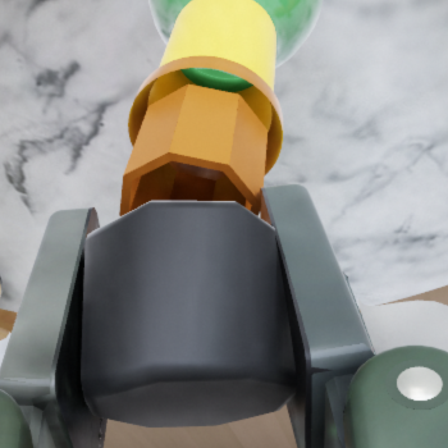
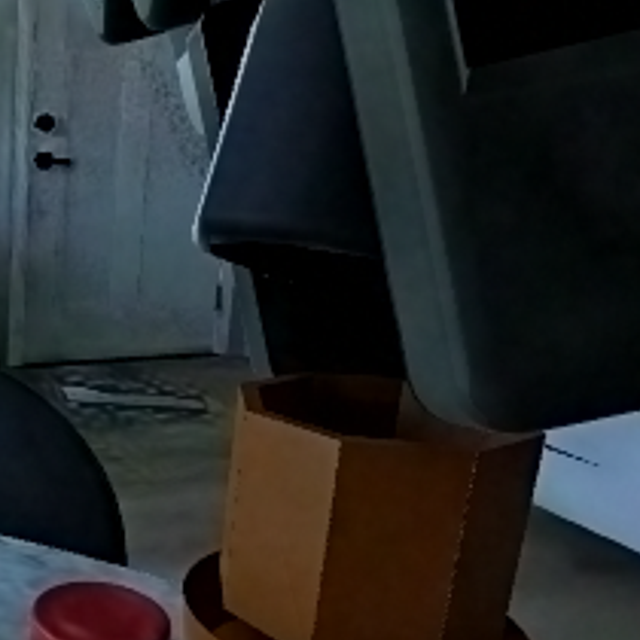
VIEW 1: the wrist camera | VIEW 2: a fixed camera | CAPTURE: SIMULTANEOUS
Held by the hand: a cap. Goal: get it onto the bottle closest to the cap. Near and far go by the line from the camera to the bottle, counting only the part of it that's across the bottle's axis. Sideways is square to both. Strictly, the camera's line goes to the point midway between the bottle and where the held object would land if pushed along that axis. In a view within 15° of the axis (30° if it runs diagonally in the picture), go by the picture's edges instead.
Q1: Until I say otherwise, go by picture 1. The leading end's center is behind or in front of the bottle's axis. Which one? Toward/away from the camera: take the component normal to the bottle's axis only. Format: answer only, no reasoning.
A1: In front
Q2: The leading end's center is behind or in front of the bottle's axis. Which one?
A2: In front
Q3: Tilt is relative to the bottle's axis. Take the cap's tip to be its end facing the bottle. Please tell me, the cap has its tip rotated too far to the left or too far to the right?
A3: Too far to the left.
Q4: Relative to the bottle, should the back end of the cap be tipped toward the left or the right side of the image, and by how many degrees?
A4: Toward the left side, 14 degrees
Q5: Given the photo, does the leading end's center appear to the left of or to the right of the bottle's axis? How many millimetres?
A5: Right, 0.5 mm
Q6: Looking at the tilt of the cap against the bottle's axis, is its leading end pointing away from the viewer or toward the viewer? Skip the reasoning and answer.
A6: Toward
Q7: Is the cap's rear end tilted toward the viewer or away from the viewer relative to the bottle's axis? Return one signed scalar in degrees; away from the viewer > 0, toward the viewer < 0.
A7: 11
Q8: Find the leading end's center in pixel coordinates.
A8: [183, 248]
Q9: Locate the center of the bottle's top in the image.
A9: [188, 210]
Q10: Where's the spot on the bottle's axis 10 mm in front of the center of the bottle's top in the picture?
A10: [176, 260]
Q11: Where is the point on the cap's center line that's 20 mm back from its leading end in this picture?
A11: [191, 395]
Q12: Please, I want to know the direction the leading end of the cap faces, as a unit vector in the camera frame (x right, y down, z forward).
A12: [-0.02, -0.77, 0.64]
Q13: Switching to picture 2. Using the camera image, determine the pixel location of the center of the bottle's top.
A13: [377, 406]
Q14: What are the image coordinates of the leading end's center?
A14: [352, 278]
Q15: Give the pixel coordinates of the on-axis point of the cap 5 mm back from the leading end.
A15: [372, 216]
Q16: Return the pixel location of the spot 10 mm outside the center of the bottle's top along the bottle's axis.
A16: [397, 283]
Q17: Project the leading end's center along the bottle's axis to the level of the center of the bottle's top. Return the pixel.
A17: [334, 401]
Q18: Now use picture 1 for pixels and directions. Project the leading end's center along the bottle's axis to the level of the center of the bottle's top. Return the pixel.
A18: [194, 196]
